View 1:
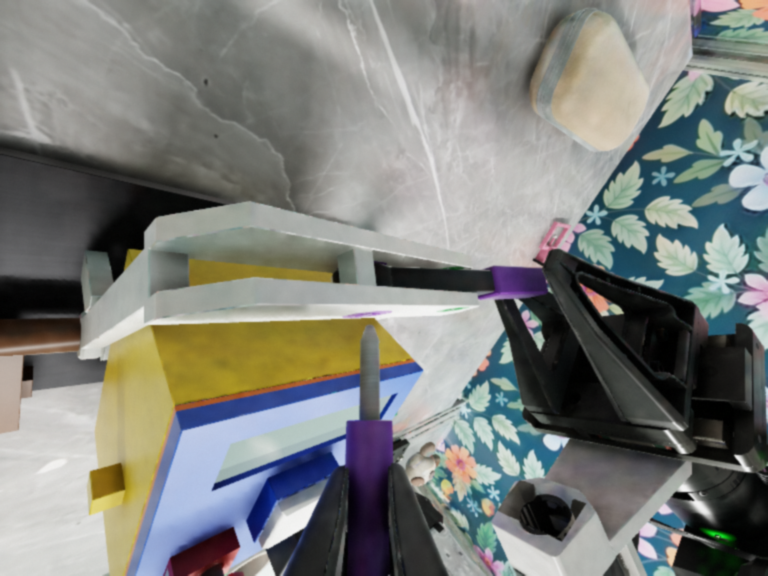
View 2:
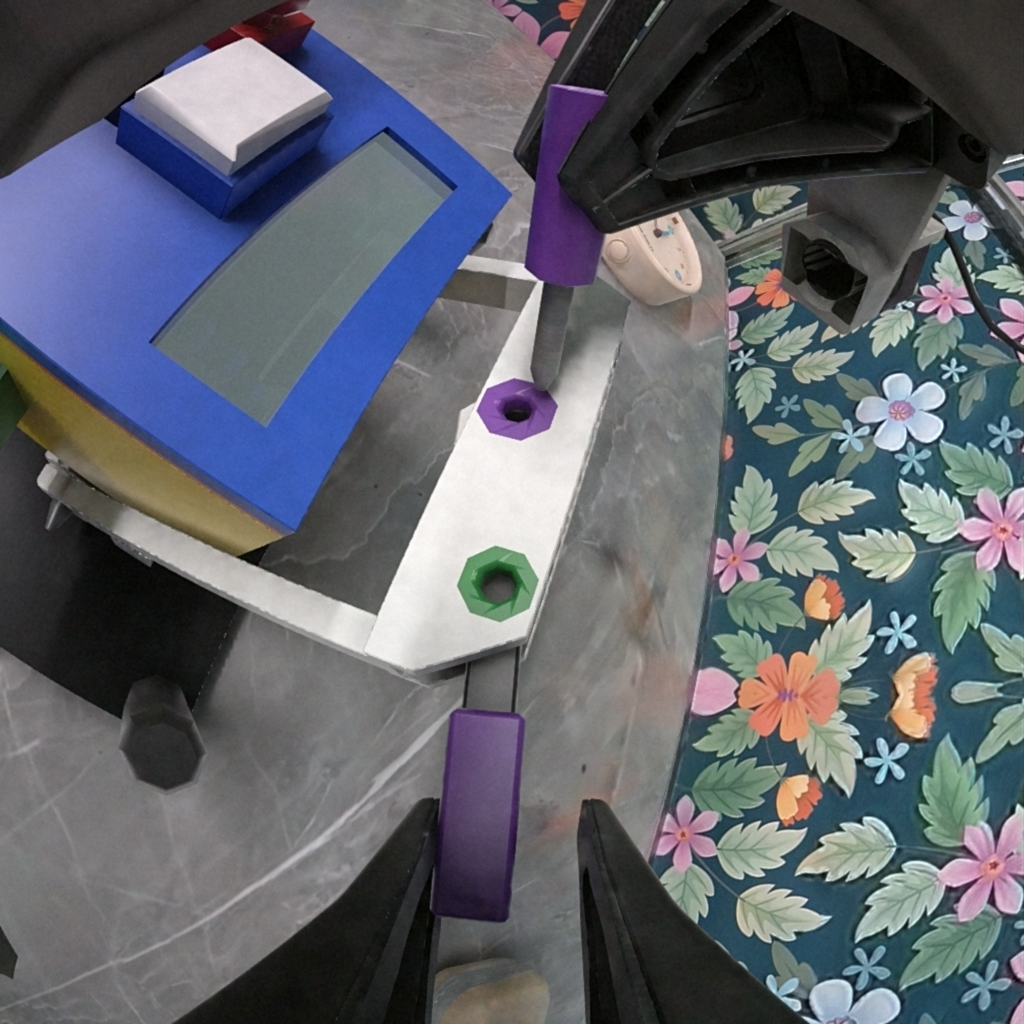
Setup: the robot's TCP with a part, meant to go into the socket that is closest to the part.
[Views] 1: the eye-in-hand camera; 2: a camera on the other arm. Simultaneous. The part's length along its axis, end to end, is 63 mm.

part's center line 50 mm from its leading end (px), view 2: (580, 161)
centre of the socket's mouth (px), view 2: (517, 407)
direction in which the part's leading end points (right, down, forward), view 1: [-0.01, -0.93, 0.36]
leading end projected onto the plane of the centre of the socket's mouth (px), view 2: (540, 400)
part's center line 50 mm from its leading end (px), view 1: (369, 508)

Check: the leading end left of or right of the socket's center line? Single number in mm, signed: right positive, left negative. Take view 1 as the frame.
0.3

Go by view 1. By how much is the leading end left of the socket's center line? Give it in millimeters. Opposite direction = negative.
-0.3

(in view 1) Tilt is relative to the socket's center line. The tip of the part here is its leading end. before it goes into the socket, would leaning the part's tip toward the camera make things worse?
no

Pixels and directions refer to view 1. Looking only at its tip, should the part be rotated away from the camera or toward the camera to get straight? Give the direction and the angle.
Toward the camera, 11°
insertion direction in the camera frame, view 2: [0.02, 0.47, 0.88]

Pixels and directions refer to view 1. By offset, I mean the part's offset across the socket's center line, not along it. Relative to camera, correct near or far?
Far

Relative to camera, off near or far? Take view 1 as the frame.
Near
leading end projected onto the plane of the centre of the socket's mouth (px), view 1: (368, 312)

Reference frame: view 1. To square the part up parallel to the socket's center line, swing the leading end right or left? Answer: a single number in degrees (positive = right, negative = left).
-7

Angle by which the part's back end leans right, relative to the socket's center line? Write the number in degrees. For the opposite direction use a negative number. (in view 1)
-7
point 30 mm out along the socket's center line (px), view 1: (378, 406)
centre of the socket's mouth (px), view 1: (367, 314)
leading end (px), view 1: (369, 325)
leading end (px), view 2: (540, 388)
